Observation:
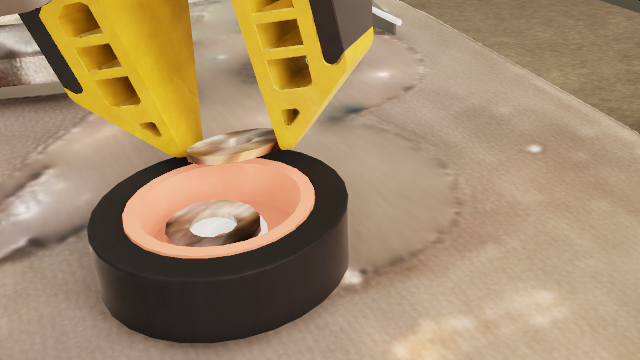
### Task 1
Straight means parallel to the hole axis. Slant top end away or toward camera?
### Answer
toward
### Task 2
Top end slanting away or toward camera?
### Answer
away
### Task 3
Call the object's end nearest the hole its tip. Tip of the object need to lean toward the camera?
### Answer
No
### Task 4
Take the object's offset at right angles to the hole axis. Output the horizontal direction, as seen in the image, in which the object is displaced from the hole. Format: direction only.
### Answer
right
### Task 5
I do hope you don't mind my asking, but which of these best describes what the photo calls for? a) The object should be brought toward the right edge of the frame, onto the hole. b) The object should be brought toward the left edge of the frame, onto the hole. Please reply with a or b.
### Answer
b
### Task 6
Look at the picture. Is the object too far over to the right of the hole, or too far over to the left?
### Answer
right
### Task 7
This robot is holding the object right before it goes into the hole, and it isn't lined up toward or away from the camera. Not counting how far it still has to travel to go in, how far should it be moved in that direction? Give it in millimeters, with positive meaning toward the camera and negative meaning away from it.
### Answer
+22.0 mm
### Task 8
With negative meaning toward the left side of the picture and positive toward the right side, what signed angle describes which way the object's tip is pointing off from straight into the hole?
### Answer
+5°
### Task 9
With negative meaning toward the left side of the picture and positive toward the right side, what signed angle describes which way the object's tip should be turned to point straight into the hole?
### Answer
-5°
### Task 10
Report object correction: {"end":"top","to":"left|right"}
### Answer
{"end":"top","to":"right"}
